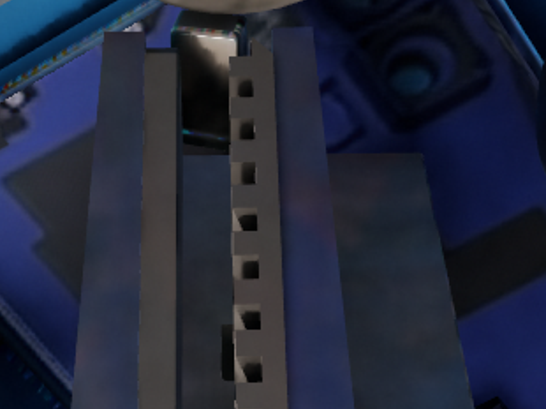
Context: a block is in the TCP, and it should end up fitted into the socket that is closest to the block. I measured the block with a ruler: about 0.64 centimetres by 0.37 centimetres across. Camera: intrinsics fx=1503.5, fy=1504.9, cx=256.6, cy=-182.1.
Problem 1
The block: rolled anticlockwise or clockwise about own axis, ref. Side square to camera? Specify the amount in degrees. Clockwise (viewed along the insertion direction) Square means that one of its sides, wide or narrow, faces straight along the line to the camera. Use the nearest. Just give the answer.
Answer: 13.3° clockwise
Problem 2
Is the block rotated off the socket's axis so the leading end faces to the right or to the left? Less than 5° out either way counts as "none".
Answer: none
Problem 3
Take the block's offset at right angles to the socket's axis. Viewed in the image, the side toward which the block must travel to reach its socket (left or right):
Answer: Right
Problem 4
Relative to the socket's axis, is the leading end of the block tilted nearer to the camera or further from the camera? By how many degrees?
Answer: 0.3° nearer
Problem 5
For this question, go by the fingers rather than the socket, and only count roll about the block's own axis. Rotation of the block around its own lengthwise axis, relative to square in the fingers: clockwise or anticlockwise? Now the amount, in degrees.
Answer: 13.2° clockwise
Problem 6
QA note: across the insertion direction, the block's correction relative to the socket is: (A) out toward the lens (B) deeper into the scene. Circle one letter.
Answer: A
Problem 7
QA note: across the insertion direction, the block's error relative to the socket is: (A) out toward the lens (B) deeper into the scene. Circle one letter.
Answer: B
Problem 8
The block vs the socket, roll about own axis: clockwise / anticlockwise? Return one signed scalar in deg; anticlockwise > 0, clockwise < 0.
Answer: -12.7
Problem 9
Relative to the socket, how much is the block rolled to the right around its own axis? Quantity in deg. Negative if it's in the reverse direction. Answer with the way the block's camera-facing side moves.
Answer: -12.7
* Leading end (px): [210, 139]
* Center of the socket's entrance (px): [273, 351]
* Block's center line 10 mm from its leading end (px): [210, 47]
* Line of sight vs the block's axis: 54.6°
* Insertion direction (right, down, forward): [0.00, 0.92, 0.40]
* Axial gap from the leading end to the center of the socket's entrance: 24.3 mm
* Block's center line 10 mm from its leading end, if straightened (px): [209, 47]
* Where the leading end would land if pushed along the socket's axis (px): [213, 341]
